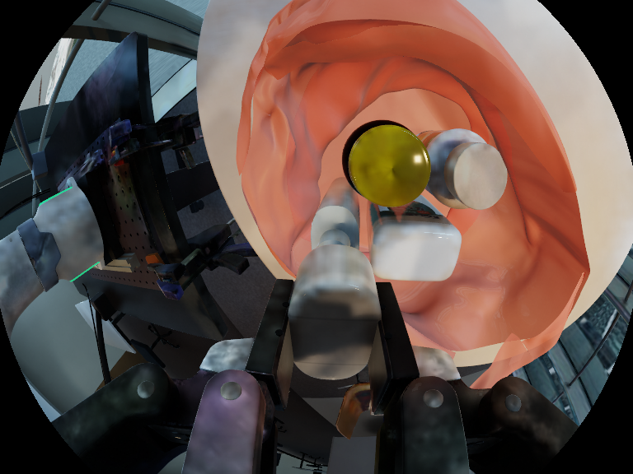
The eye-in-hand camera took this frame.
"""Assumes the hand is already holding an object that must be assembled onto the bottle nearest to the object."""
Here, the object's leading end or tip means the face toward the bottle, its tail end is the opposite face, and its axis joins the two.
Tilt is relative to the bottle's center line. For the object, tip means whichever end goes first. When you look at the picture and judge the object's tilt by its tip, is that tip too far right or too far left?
The tip is too far left.
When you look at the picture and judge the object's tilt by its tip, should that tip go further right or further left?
The tip should go further right.
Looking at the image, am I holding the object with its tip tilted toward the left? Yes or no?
Yes
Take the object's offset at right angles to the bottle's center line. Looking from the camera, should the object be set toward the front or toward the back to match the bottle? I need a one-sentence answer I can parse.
It should be set toward the back.
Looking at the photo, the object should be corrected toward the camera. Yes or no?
No
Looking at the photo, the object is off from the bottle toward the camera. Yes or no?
Yes
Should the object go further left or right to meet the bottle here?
left
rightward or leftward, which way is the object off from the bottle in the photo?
rightward
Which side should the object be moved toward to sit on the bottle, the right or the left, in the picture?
left
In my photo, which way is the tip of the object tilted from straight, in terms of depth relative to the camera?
Away from the camera
